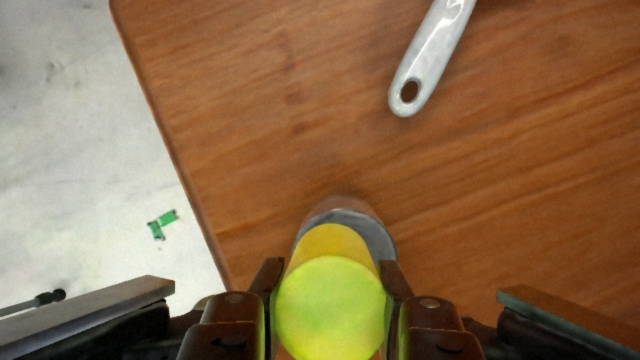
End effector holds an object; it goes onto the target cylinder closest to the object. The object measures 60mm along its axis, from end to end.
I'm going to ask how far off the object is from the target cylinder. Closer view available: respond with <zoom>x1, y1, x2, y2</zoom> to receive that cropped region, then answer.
<zoom>220, 130, 450, 360</zoom>
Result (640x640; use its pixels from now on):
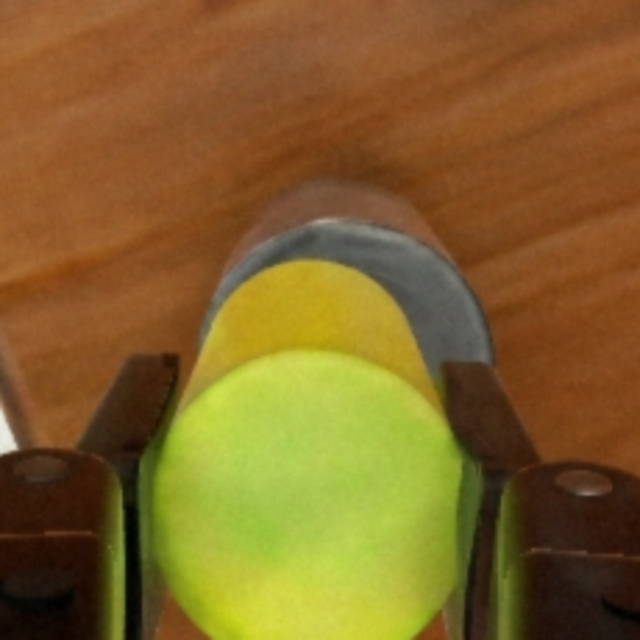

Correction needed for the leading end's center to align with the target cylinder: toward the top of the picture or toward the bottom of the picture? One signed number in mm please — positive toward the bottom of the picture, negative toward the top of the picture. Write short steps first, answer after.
Leading end at (310, 363), target cylinder at (345, 369)
Gap along the axis ≈ 5.0 mm
Pushed straight on, it lands at (310, 355)
Its miss has a component of 14.5 px toward the top of the picture
Scale that way ≈ 6.84 px/mm
Offset = 14.5 / 6.84 = 2.1 mm
Answer: 2.1

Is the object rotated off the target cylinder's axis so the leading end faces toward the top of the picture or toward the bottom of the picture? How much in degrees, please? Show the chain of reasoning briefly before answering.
Leading end at (310, 363)
50 mm back along its center line: (310, 479)
If it were straight, that would be at (310, 491)
The difference has a component of 12.5 px toward the top of the picture
At about 9.88 px/mm, that's 12.5 / 9.88 = 1.3 mm
Its back end leans asin(1.3 / 50) = 1° that way, so its leading end points toward the bottom of the picture
Answer: down, 1°

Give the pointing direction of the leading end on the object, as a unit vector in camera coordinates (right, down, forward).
[0.03, -0.04, 1.00]

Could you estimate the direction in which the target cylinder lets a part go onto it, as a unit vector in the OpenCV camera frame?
[0.03, -0.07, 1.00]

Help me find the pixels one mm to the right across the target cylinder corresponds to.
7.0
